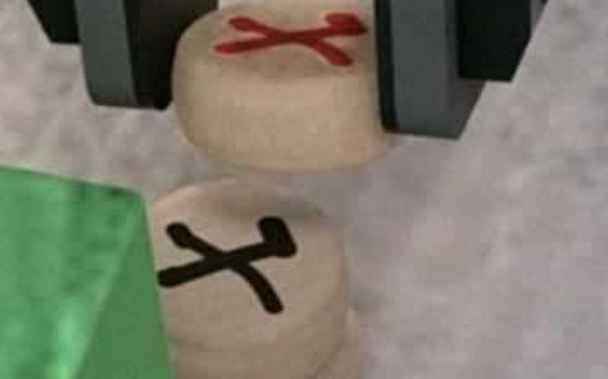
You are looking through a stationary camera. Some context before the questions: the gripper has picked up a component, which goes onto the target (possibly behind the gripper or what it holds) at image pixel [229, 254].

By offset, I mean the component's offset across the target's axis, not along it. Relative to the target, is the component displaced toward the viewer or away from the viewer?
Away from the viewer
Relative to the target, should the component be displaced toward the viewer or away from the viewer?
Toward the viewer
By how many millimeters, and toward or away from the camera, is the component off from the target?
1.6 mm away from the camera.
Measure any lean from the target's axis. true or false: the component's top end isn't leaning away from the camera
false
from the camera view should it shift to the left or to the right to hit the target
to the left
